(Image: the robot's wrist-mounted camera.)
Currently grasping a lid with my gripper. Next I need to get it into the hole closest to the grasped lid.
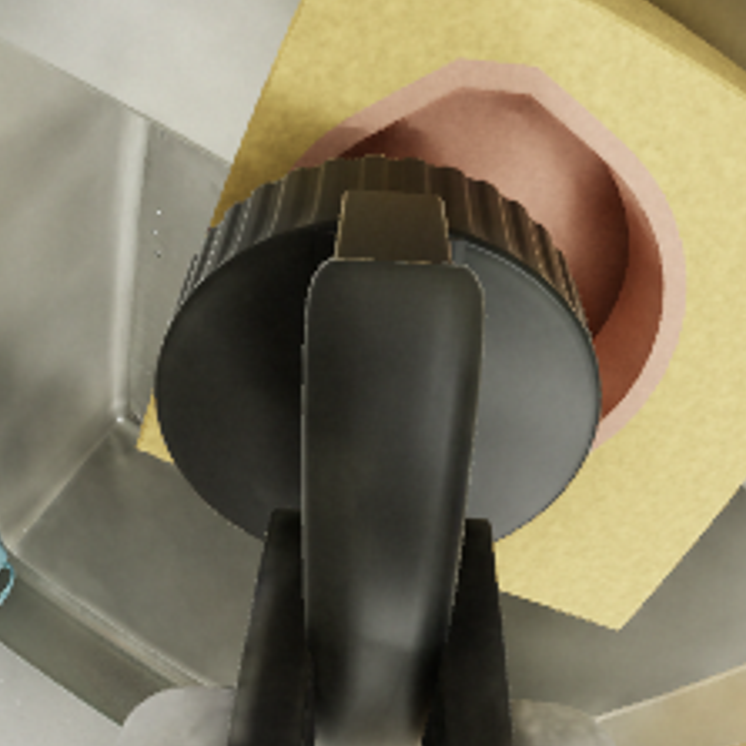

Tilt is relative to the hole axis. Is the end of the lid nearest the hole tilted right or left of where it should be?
left
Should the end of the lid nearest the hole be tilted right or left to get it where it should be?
right
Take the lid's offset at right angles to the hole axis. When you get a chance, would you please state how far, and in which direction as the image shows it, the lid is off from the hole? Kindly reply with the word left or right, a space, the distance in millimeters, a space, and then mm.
left 16 mm
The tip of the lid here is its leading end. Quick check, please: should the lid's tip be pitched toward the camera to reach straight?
No
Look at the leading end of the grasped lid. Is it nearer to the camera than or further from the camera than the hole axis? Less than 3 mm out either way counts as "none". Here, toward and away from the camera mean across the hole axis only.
further
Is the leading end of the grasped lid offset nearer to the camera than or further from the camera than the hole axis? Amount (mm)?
further, 4 mm
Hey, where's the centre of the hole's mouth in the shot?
[470, 308]
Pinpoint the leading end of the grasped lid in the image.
[379, 343]
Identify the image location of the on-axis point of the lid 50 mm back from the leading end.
[371, 579]
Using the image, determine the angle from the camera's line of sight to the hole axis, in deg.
23 deg
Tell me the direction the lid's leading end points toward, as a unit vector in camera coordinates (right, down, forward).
[-0.01, -0.63, 0.77]
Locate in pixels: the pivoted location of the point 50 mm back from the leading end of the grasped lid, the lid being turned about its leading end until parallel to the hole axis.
[349, 531]
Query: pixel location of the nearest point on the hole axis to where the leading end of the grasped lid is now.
[472, 324]
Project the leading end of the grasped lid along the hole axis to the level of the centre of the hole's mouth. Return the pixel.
[381, 326]
